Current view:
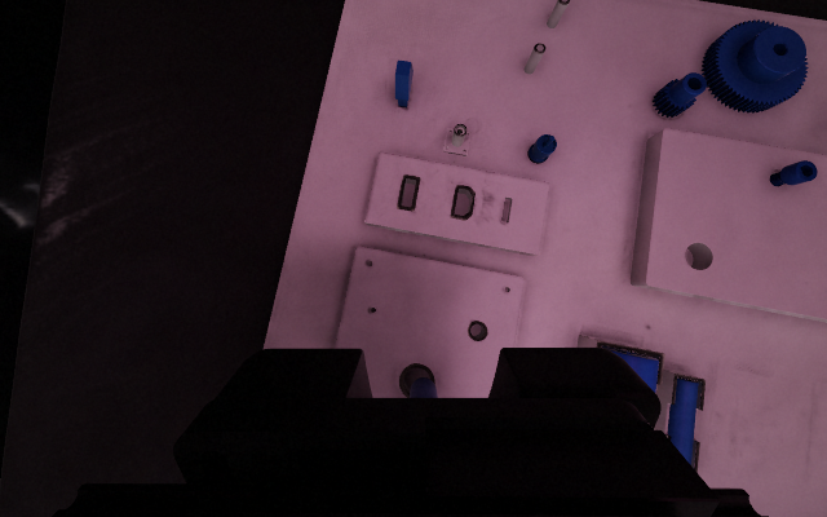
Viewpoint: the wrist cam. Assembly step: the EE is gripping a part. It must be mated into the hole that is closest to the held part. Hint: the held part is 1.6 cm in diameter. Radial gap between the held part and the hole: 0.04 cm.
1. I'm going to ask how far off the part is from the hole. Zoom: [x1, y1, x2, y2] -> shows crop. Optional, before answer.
[340, 330, 470, 460]
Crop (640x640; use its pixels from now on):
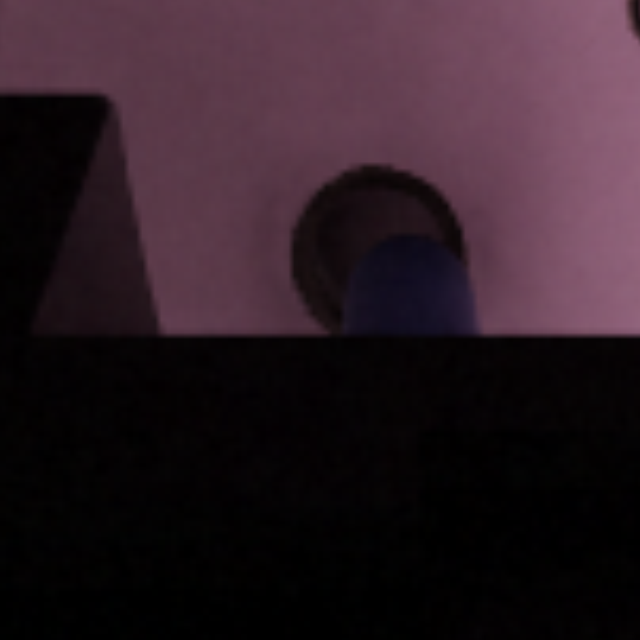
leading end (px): (409, 299)
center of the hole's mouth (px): (378, 255)
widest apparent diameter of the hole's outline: 139 px
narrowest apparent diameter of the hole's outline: 133 px
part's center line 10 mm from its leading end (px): (411, 330)
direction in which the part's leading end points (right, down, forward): [0.02, 0.10, 1.00]
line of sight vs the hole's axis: 17°
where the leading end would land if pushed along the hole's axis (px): (409, 287)
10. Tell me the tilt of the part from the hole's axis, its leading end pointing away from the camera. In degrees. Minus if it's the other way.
0
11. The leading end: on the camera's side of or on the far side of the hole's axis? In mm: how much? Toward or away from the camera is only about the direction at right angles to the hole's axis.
far side, 4.0 mm
